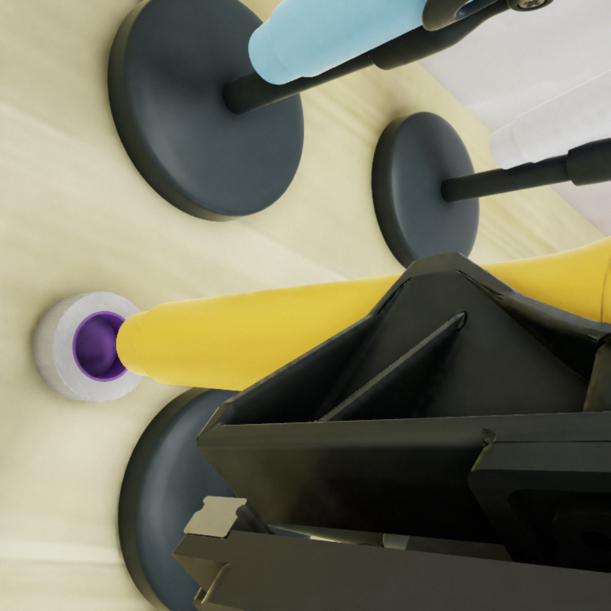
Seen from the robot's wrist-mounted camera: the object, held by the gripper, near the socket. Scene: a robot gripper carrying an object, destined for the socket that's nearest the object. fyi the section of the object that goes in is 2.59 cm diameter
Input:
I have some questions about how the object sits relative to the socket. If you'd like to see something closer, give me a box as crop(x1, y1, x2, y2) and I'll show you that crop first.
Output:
crop(10, 100, 370, 460)
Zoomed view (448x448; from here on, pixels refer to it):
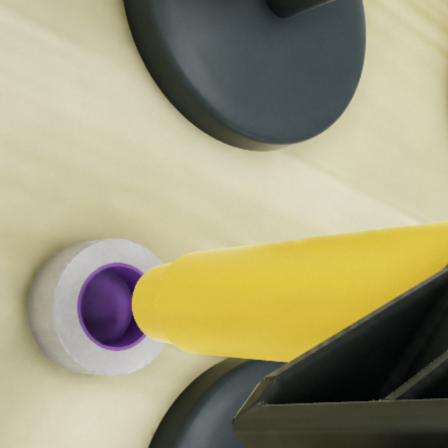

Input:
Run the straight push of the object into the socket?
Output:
No. Move the object 0.6 mm toward the bottom of the picture and 2.7 mm nearer to the camera. Then push it straight in.
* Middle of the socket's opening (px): (118, 306)
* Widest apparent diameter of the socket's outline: 81 px
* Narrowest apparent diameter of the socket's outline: 73 px
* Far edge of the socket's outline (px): (153, 305)
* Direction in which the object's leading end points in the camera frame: [-0.71, 0.05, 0.70]
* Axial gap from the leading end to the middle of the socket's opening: 23.6 mm
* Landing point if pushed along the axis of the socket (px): (125, 304)
